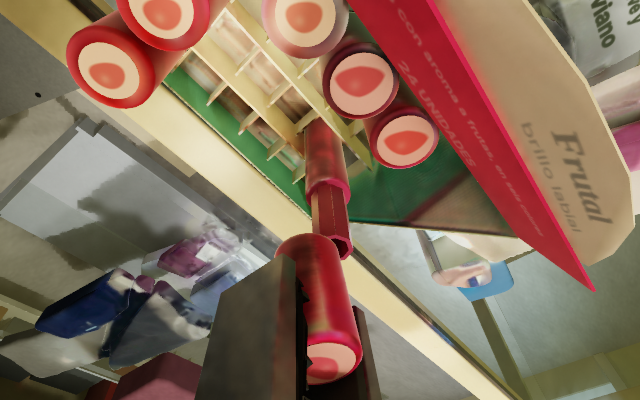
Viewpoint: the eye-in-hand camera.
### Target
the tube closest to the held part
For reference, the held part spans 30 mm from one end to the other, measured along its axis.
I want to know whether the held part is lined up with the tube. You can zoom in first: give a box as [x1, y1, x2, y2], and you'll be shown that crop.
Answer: [150, 70, 480, 400]
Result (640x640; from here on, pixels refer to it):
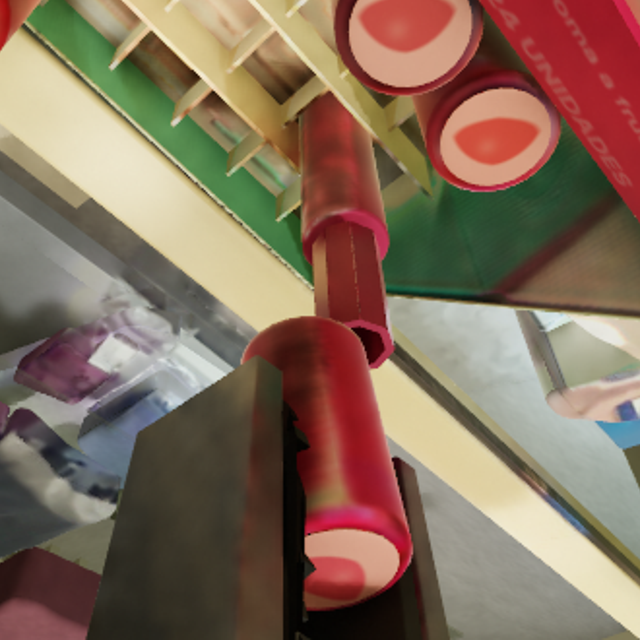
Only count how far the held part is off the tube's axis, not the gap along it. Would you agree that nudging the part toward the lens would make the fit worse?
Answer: Yes
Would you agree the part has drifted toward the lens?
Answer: Yes
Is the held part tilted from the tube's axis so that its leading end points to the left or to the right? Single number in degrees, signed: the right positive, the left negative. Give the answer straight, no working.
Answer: -5
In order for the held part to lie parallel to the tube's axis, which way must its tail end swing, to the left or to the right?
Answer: Left
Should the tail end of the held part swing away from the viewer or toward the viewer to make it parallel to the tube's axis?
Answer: Away
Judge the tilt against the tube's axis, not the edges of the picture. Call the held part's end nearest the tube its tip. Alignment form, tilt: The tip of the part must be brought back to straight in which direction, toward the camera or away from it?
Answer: The tip must be brought back 4° toward the camera.
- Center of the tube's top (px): [355, 348]
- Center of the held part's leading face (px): [303, 362]
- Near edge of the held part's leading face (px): [298, 314]
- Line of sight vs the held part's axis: 44°
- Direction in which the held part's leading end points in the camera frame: [-0.13, -0.57, 0.81]
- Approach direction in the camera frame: [-0.04, -0.63, 0.78]
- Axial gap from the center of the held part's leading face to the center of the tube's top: 14.6 mm
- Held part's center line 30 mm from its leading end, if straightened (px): [307, 581]
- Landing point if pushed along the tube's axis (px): [301, 290]
